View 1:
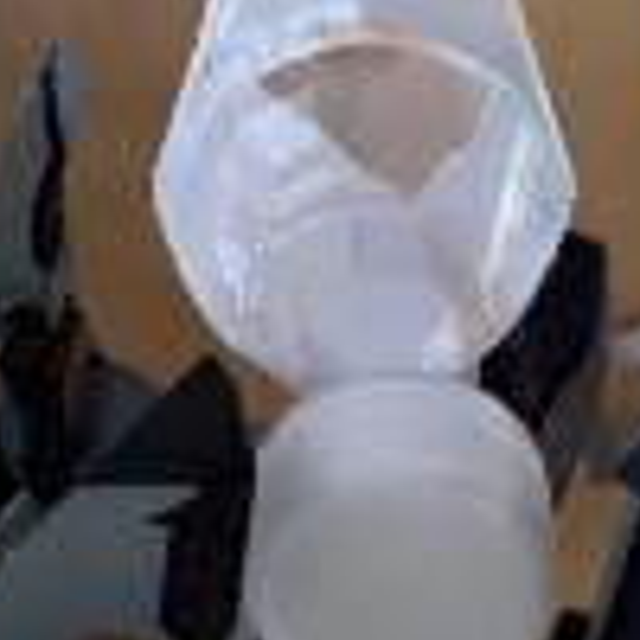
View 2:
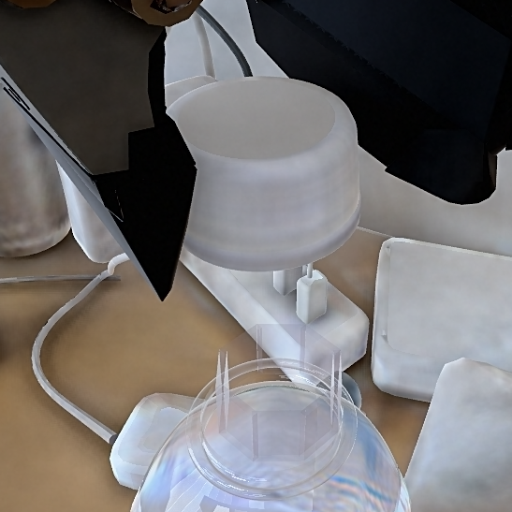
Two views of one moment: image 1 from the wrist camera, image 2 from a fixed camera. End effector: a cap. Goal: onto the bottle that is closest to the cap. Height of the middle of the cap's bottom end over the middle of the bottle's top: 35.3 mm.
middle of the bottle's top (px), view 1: [387, 351]
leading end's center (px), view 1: [398, 500]
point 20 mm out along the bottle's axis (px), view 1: [391, 442]
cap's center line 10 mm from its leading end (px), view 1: [399, 554]
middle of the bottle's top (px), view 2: [280, 367]
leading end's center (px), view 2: [267, 213]
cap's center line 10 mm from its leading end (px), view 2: [262, 160]
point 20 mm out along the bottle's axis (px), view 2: [280, 291]
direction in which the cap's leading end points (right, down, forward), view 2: [-0.07, 0.75, 0.66]
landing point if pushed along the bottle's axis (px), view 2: [268, 358]
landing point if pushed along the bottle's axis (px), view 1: [389, 328]
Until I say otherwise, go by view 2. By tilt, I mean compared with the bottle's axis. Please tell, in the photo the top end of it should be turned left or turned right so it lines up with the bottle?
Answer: right
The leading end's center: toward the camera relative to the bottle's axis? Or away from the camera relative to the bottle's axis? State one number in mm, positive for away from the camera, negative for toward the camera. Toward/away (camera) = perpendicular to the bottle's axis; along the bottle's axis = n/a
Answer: 2.3
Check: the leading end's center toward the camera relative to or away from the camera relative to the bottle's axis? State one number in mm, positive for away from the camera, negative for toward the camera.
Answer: 2.3
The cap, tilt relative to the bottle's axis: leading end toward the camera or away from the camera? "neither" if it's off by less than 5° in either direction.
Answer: neither
